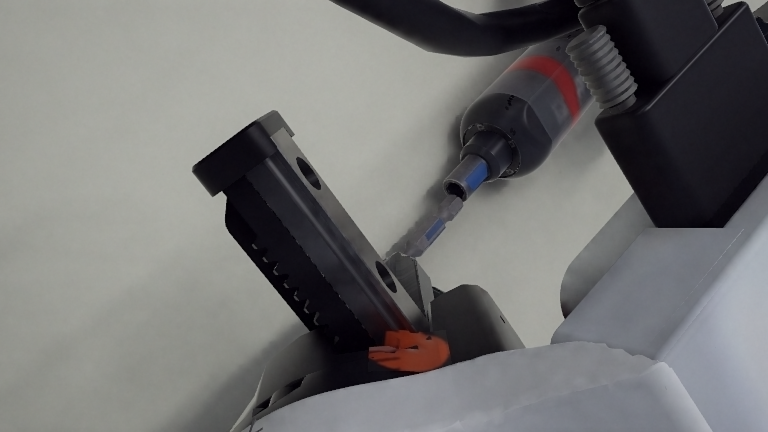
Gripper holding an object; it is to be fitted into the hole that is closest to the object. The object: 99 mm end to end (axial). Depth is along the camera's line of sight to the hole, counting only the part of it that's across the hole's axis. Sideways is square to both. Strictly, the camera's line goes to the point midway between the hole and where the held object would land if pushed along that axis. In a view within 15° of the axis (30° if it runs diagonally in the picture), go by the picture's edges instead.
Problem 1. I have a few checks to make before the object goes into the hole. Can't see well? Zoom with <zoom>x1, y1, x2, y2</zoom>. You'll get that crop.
<zoom>410, 150, 510, 250</zoom>
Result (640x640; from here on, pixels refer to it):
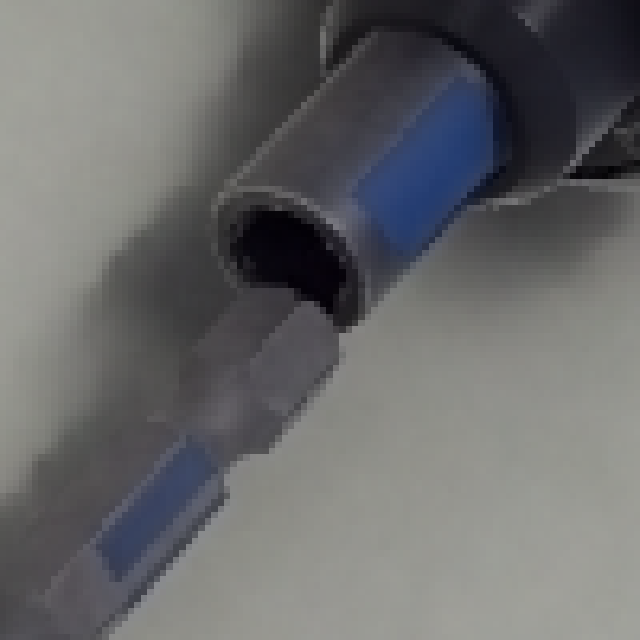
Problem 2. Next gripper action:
Shift the object 0.3 cm to the left and 0.2 cm nearer to the camera. Then guide it straight in.
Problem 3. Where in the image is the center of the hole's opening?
(287, 263)
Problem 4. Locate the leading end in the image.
(296, 326)
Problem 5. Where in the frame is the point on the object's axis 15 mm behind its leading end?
(142, 500)
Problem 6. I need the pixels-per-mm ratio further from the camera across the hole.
11.4
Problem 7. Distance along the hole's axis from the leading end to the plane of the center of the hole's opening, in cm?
0.2 cm
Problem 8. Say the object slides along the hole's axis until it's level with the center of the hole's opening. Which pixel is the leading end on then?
(311, 309)
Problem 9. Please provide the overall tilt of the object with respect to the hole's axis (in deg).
0
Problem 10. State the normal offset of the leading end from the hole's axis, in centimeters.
0.3
